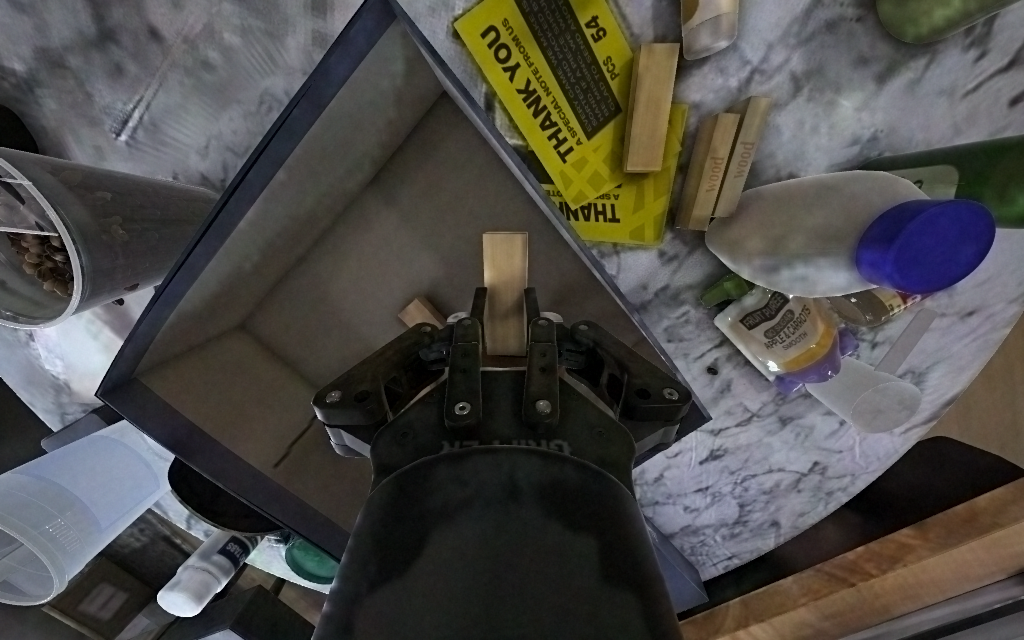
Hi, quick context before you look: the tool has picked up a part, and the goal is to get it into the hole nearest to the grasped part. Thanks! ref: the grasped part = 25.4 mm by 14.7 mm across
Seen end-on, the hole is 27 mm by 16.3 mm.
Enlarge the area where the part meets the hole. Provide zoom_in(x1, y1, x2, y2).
zoom_in(410, 170, 640, 400)
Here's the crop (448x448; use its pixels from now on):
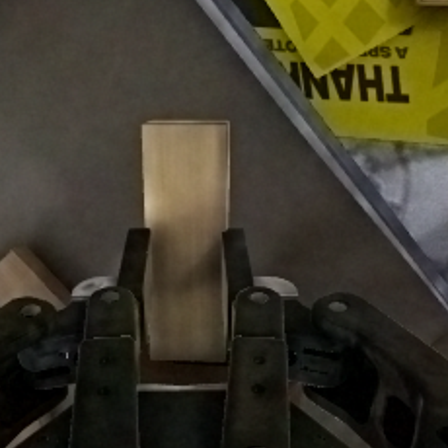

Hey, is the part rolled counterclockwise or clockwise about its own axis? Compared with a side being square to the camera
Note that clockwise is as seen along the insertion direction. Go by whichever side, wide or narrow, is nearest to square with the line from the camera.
Clockwise

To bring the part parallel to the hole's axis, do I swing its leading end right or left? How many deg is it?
Left, 1°

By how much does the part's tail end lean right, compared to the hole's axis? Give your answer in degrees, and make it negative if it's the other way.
-1

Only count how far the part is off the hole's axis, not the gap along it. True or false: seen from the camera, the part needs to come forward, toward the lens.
False

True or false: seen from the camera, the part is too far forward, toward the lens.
True

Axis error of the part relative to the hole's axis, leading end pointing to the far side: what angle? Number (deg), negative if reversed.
-1

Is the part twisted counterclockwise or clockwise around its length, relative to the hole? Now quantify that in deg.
Counterclockwise, 3°
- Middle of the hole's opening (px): (206, 354)
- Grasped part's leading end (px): (189, 352)
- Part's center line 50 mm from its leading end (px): (187, 208)
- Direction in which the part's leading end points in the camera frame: [0.01, 0.94, 0.33]

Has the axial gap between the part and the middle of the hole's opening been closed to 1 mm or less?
No
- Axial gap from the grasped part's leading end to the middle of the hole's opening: 3 mm
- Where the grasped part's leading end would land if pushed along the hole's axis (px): (189, 361)
